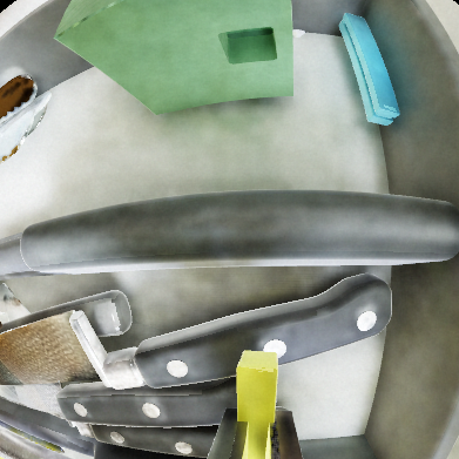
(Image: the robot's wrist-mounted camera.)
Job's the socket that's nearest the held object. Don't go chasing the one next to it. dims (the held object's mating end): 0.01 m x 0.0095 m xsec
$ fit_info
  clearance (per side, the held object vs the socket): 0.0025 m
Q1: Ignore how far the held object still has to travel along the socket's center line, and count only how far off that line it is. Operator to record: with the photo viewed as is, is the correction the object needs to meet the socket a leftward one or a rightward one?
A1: Rightward
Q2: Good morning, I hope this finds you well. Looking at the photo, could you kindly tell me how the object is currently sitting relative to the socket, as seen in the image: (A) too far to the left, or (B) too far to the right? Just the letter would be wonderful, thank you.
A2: A
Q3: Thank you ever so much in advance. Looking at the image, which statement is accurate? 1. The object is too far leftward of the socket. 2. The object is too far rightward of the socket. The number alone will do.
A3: 1
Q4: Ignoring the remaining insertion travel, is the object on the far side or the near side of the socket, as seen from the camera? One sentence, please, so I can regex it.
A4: It is on the near side.
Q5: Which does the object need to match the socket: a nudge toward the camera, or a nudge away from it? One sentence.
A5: It needs a nudge away from the camera.
